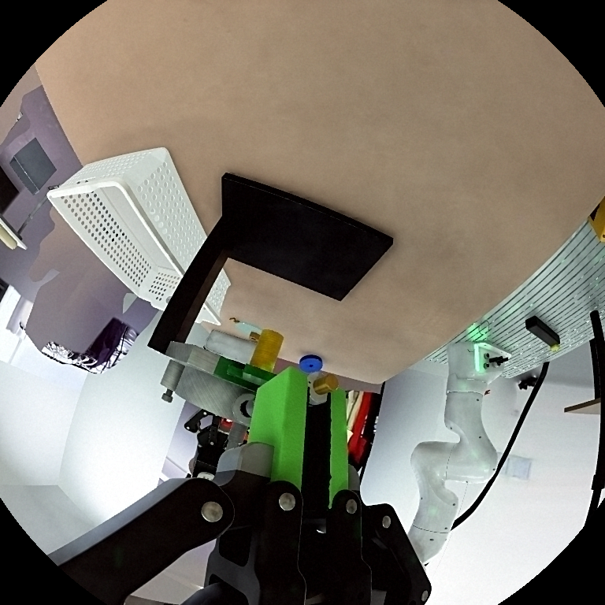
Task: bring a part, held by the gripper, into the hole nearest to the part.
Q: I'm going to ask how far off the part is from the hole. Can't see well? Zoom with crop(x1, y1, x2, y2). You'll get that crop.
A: crop(220, 340, 320, 440)
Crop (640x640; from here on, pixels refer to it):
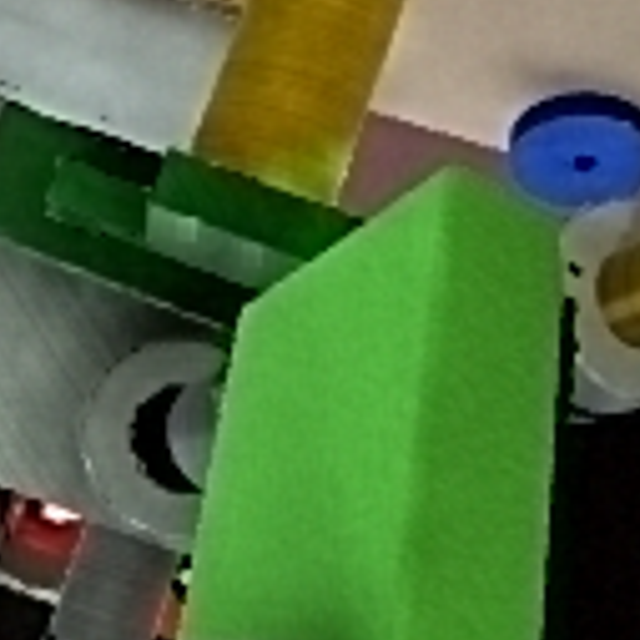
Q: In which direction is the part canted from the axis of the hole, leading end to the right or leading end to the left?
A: left
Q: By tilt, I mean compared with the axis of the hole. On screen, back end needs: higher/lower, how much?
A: Lower, 9.5°
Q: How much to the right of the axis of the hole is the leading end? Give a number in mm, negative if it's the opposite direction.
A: 2
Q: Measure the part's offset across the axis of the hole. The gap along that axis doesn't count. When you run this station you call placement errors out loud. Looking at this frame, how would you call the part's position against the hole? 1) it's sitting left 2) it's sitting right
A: 2
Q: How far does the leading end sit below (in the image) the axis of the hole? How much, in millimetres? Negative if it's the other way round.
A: -1
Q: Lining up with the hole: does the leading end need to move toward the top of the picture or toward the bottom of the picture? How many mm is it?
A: 1 mm down
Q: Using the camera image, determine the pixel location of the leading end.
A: (221, 436)
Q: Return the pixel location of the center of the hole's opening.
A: (184, 438)
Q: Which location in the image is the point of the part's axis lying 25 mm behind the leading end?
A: (387, 384)
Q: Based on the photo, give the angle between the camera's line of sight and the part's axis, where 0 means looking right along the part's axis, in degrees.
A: 28.3
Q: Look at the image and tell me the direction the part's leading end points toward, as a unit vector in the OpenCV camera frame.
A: [-0.60, 0.47, 0.64]
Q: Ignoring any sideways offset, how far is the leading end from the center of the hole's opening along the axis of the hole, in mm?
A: Unclear when looking along the axis: roughly 13 to 30 mm. A side view would settle it.
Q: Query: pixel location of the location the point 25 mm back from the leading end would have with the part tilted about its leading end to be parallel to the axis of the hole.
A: (241, 438)
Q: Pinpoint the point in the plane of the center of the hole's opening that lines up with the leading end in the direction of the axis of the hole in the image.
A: (206, 434)
